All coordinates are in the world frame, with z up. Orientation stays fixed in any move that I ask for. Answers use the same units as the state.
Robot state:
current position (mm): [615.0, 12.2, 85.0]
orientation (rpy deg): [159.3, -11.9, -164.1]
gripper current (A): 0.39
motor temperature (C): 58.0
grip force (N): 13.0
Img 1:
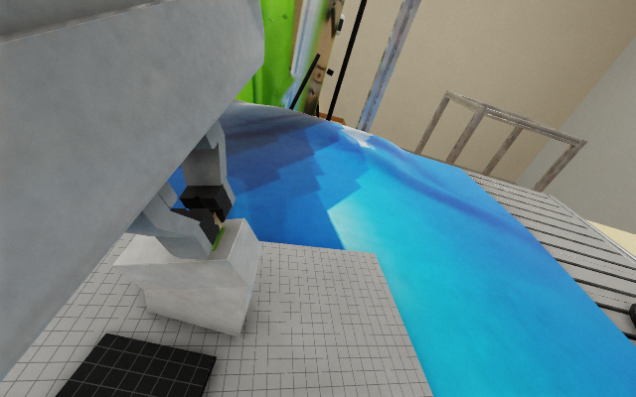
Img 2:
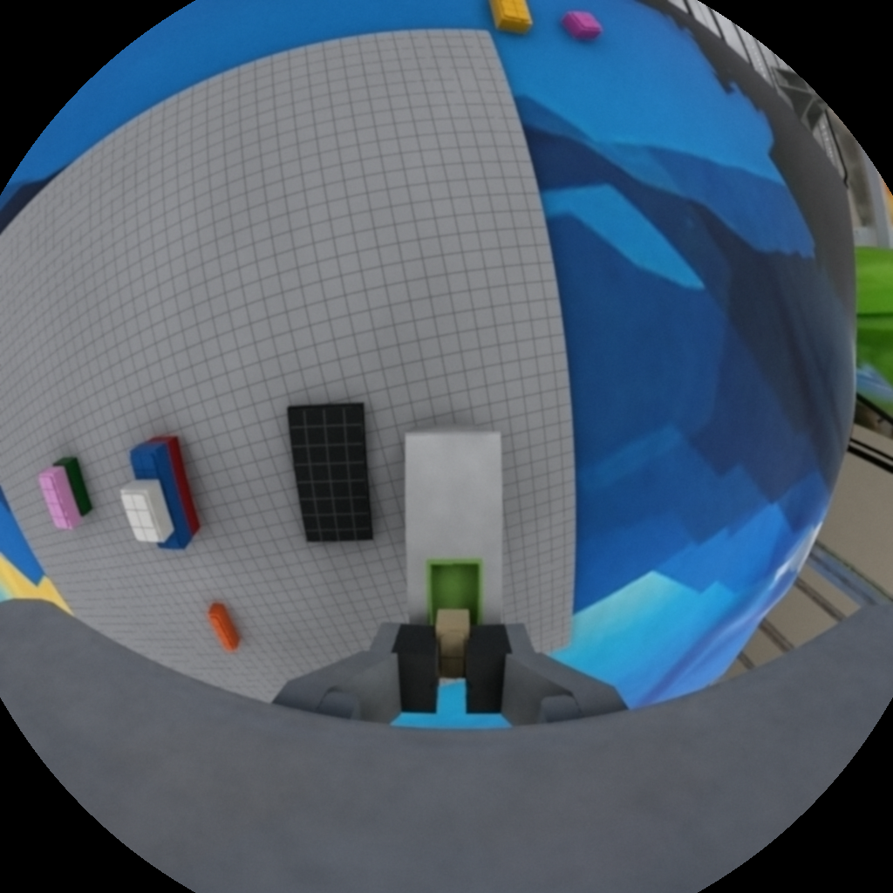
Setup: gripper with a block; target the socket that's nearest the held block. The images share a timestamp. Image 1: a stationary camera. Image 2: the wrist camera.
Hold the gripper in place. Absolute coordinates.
[615.0, 12.2, 85.0]
